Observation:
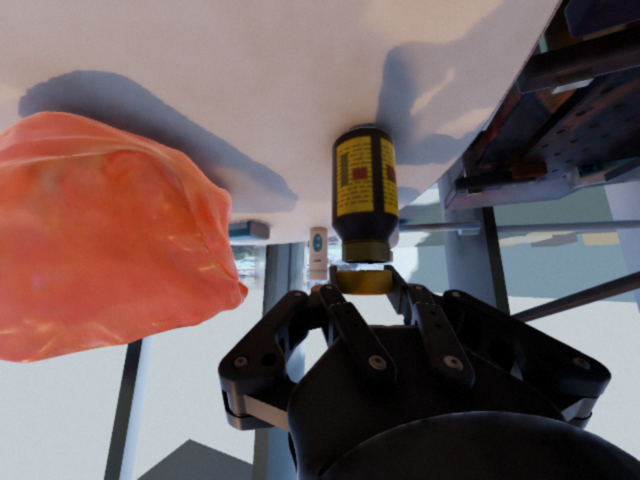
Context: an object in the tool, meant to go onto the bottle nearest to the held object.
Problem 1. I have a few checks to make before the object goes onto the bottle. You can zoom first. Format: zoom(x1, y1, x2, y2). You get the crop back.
zoom(310, 200, 410, 300)
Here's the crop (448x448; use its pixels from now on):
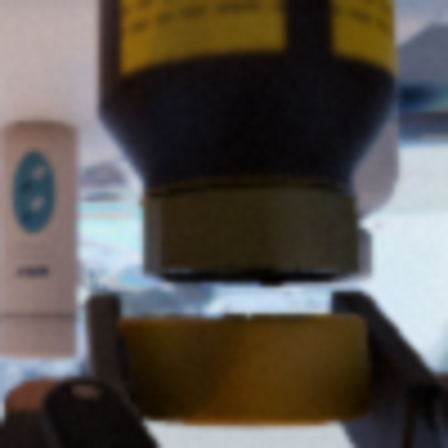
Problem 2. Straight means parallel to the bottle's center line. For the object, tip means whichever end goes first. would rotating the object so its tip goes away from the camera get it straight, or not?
yes
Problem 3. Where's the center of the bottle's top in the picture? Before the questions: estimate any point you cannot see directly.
(249, 278)
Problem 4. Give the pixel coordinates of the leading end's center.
(235, 314)
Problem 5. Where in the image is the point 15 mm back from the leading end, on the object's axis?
(238, 404)
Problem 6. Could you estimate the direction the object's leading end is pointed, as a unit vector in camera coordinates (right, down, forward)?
[0.00, -0.99, 0.14]
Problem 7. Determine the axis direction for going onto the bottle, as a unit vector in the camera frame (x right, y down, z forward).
[0.01, -0.98, 0.19]
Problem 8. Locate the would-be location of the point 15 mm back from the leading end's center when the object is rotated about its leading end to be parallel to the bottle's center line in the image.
(238, 404)
